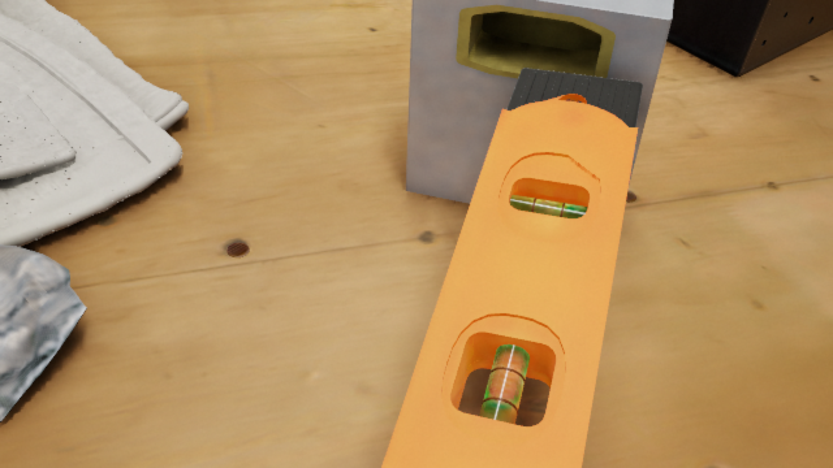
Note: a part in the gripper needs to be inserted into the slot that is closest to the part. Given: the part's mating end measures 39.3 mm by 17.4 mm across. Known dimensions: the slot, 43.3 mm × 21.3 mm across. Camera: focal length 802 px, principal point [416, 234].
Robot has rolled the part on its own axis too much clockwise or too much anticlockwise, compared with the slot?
anticlockwise

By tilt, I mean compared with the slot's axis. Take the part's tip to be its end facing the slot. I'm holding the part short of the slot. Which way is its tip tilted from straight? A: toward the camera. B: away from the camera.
A

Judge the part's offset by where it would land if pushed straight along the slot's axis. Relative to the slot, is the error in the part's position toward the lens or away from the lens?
Away from the lens

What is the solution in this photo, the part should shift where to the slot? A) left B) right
A

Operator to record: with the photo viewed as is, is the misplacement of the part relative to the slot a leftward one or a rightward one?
Rightward

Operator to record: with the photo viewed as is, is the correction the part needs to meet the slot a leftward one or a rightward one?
Leftward
